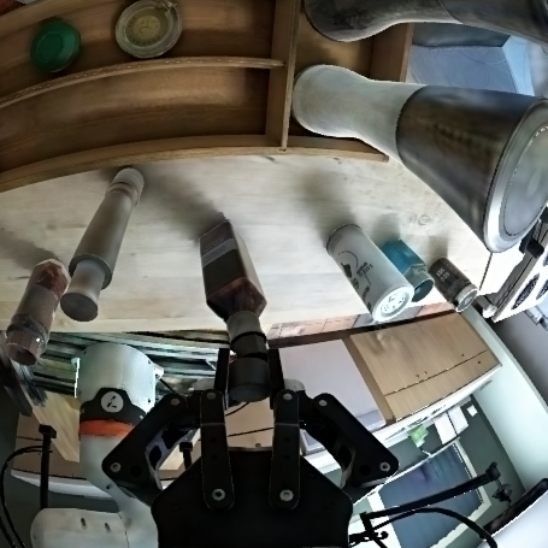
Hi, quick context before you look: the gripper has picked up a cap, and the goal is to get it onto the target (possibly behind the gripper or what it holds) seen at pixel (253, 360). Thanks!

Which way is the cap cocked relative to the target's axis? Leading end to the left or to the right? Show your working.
Leading end at (249, 368)
10 mm back along its center line: (249, 382)
If it were straight, that would be at (252, 381)
The difference has a component of 3.4 px to the left
At about 1.61 px/mm, that's 3.4 / 1.61 = 2.1 mm
Its tail end leans asin(2.1 / 10) = 12° that way, so its leading end points to the right
=> Right
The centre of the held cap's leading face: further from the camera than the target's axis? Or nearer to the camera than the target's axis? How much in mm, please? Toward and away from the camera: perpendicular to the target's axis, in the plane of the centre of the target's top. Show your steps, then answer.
Leading end at (249, 368), target at (253, 360)
Gap along the axis ≈ 6.4 mm
Pushed straight on, it lands at (246, 360)
Its miss has a component of 2.1 px nearer to the camera
Scale that way ≈ 0.77 px/mm
Offset = 2.1 / 0.77 = 2.7 mm
=> 2.7 mm nearer
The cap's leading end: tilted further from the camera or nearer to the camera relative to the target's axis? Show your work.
If it were straight, the cap would be seen about 61° from end-on
It's seen about 59° from end-on
Its tail end leans 61 - 59 = 2° nearer to the camera, so its leading end points further from the camera
=> Further
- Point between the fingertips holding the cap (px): (249, 358)
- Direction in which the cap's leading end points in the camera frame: [-0.05, -0.63, 0.78]
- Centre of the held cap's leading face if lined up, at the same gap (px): (255, 368)
